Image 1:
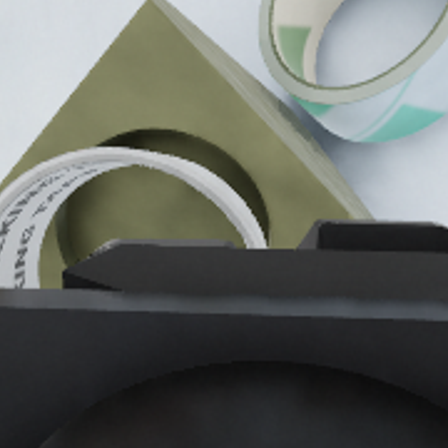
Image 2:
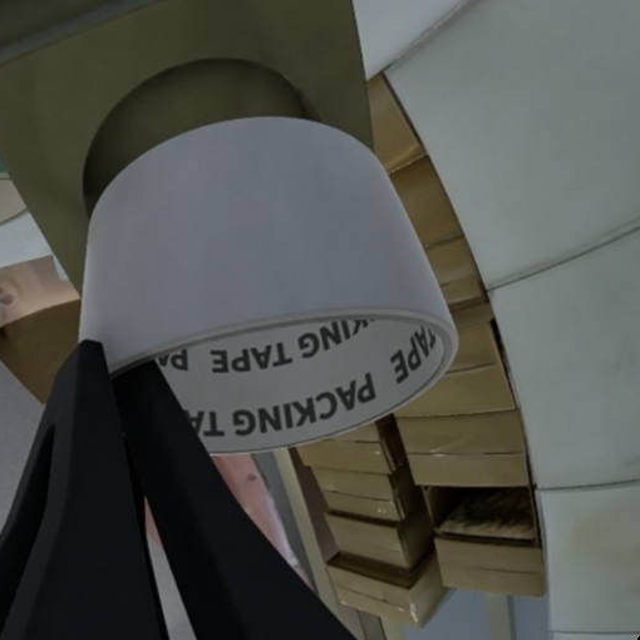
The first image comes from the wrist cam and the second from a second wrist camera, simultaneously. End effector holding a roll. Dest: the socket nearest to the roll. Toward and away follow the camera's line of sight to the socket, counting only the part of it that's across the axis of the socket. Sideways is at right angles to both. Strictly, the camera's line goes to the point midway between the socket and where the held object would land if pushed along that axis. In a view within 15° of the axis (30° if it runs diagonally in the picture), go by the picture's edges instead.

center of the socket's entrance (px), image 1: (162, 239)
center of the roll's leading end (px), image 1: (148, 280)
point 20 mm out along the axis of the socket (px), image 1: (154, 261)
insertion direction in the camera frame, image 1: [0.05, -0.51, 0.86]
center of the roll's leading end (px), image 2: (244, 243)
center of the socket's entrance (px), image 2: (212, 184)
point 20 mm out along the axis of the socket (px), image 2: (229, 217)
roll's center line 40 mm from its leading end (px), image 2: (267, 383)
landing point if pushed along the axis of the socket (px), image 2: (213, 182)
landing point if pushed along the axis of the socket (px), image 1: (162, 241)
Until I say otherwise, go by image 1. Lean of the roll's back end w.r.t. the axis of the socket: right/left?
left
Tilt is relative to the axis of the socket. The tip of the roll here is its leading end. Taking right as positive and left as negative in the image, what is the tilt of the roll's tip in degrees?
6°
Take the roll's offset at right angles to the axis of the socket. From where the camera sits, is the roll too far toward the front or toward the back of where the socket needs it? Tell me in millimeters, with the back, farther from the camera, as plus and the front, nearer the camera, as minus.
+0.8 mm
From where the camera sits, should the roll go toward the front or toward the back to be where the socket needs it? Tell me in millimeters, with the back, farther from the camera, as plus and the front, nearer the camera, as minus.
-0.8 mm
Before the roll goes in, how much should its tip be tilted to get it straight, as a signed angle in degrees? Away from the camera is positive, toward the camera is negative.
-15°
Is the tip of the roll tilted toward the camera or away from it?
away
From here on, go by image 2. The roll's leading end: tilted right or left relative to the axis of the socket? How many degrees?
right, 13°
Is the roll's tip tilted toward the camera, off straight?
Yes.
